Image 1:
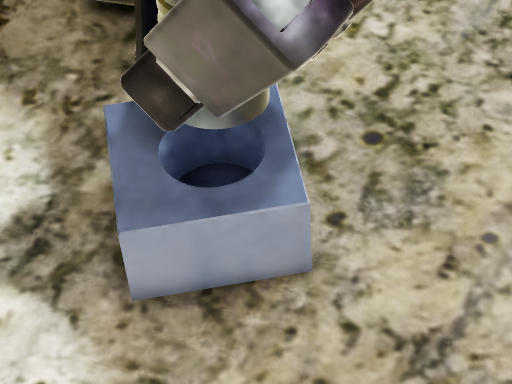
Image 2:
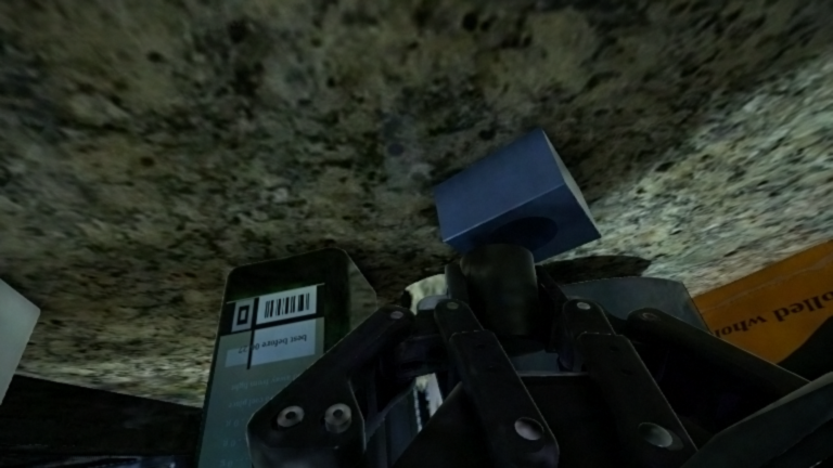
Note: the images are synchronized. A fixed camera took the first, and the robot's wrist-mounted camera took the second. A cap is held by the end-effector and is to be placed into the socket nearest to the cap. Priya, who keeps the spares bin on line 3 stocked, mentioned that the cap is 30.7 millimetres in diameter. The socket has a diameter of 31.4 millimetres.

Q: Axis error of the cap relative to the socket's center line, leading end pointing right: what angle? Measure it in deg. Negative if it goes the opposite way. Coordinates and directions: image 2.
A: 8
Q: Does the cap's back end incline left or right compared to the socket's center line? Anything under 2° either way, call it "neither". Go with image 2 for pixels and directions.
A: left
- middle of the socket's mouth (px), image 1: (212, 148)
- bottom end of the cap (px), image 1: (217, 97)
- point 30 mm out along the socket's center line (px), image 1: (202, 70)
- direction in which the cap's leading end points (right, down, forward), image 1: [0.02, 0.77, 0.64]
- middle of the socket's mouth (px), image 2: (521, 237)
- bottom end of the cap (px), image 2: (495, 261)
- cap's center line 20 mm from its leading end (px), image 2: (500, 305)
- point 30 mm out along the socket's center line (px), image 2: (542, 302)
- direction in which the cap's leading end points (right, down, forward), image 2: [0.02, -0.86, 0.52]
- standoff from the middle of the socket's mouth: 7.7 mm
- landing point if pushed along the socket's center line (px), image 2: (491, 245)
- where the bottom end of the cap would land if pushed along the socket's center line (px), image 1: (219, 116)
